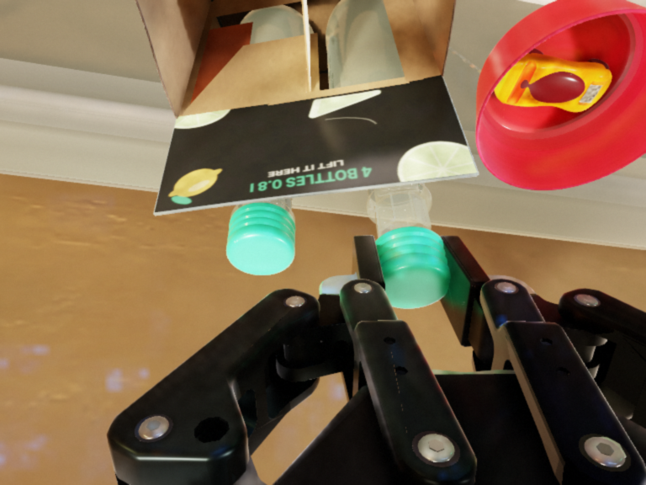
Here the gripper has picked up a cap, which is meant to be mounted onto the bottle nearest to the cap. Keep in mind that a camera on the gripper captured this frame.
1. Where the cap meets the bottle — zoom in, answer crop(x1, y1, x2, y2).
crop(310, 150, 470, 310)
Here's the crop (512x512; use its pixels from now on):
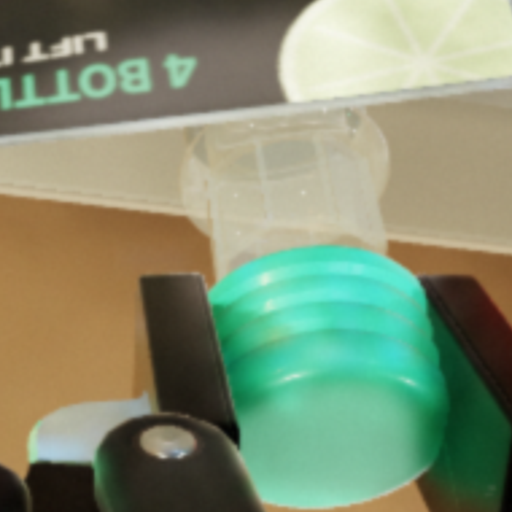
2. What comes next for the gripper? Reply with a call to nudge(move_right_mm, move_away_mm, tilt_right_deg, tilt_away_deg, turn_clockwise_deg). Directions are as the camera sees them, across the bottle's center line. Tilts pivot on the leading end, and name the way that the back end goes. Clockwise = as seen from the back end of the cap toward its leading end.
nudge(0.2, 3.4, 1, 1, 0)
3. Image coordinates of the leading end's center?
[307, 320]
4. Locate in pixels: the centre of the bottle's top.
[301, 273]
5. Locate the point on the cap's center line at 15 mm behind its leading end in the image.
[326, 432]
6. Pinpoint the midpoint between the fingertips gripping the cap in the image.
[302, 351]
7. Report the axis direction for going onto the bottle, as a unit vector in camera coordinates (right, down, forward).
[-0.03, -0.76, 0.65]
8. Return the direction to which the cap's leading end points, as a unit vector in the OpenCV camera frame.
[-0.01, -0.76, 0.65]
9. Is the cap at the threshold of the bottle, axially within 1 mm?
no
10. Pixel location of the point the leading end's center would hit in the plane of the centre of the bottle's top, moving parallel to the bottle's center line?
[296, 254]
